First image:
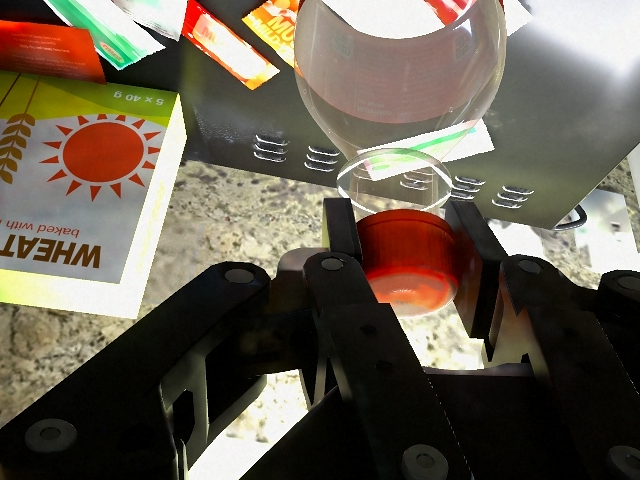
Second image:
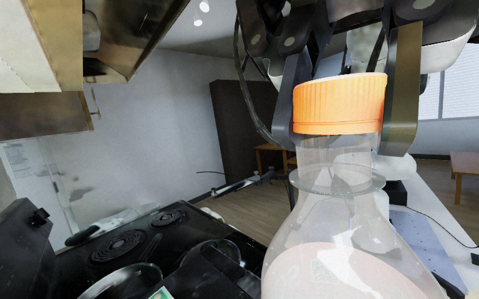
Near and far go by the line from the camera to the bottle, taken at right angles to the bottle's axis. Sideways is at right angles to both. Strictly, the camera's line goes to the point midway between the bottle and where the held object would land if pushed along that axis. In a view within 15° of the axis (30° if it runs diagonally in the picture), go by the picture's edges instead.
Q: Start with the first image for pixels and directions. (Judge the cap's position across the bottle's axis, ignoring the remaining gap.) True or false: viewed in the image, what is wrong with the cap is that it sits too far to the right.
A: True
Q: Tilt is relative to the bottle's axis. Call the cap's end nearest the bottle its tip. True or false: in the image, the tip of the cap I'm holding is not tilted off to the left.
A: False
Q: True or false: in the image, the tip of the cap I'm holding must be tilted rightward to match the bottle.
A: True
